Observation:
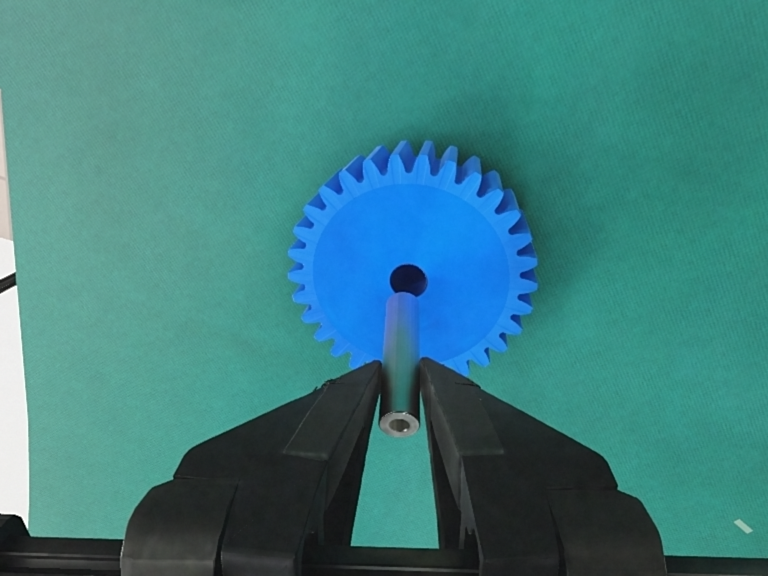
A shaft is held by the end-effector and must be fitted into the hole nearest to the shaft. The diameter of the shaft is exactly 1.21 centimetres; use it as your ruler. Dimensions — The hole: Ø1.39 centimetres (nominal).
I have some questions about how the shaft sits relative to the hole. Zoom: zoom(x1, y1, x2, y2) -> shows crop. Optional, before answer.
zoom(310, 250, 490, 430)
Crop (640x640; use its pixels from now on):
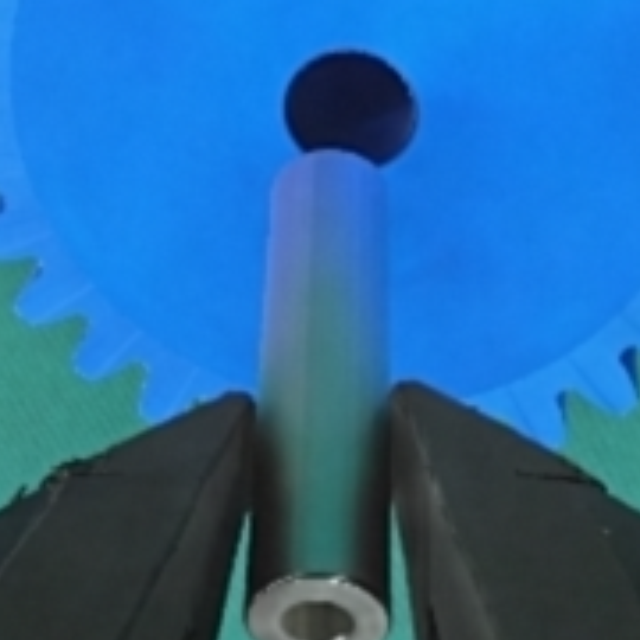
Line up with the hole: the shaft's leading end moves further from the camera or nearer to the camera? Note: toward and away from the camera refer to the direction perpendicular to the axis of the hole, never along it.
Nearer
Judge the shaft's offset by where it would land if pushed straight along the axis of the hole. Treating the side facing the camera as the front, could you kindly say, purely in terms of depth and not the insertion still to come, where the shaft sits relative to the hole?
Behind it
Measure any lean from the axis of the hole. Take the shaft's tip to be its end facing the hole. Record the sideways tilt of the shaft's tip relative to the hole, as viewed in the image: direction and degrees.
Left, 8°
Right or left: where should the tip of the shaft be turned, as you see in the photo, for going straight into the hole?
right
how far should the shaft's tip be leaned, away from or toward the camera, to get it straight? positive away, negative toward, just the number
+13°
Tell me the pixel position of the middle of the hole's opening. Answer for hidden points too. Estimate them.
(350, 112)
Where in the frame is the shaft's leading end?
(330, 193)
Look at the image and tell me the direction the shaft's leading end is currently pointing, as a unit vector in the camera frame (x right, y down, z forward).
[0.05, -0.62, 0.78]
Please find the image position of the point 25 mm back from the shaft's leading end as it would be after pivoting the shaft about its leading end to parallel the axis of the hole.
(299, 315)
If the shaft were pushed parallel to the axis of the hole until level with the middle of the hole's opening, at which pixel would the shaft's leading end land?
(345, 135)
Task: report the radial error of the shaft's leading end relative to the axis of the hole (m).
0.003
